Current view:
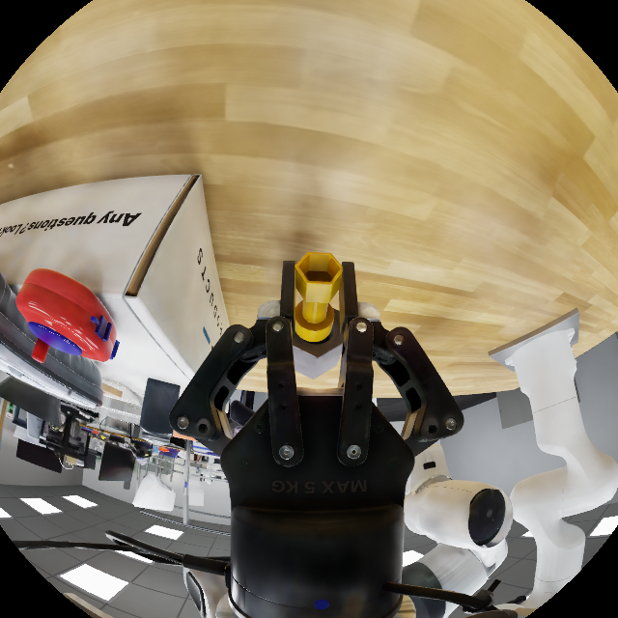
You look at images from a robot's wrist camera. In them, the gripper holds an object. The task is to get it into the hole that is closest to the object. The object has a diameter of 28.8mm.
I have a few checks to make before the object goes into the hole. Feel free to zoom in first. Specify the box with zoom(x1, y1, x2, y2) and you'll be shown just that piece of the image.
zoom(260, 250, 380, 370)
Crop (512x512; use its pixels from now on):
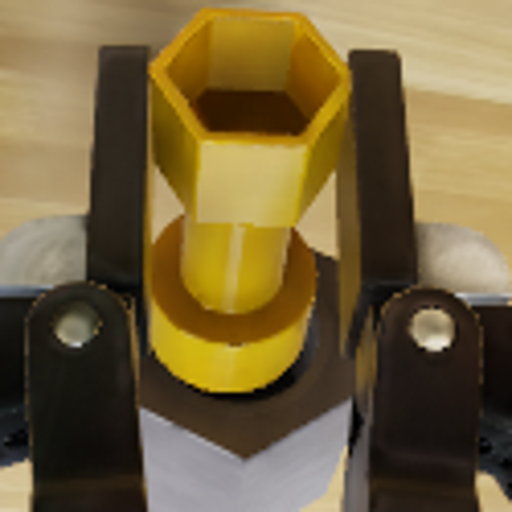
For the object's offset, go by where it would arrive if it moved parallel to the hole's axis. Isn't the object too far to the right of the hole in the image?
No
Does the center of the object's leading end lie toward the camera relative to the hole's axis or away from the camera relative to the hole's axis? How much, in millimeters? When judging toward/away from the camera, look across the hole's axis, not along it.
0.5 mm toward
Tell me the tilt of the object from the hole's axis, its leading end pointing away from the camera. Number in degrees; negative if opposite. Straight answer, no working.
-2
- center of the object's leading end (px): (226, 322)
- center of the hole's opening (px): (237, 327)
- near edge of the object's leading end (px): (216, 393)
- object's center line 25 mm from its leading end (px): (235, 243)
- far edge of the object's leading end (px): (235, 256)
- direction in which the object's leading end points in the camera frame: [-0.04, 0.56, 0.83]
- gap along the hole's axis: 2.4 mm
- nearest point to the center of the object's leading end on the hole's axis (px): (238, 321)
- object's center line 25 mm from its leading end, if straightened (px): (235, 247)
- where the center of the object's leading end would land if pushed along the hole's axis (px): (225, 328)
